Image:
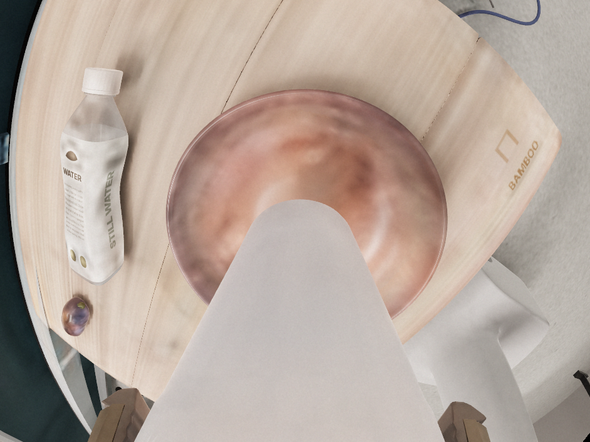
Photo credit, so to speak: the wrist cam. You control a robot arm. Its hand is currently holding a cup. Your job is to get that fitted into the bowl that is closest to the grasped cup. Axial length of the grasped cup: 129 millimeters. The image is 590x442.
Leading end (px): (300, 242)
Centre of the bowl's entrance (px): (303, 249)
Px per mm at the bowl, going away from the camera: 1.2
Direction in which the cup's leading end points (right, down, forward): [0.06, -0.54, 0.84]
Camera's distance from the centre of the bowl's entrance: 18.3 cm
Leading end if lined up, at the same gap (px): (301, 266)
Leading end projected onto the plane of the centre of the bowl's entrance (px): (302, 227)

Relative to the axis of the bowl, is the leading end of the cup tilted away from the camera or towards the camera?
Towards

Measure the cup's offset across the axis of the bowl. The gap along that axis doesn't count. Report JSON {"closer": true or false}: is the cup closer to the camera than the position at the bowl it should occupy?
{"closer": true}

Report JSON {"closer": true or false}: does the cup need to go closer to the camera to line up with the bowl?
{"closer": false}

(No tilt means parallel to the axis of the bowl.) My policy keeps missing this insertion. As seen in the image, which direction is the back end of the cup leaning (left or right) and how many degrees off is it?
Right, 5 degrees

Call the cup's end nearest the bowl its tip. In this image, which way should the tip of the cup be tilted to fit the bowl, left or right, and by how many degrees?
Right, 5 degrees
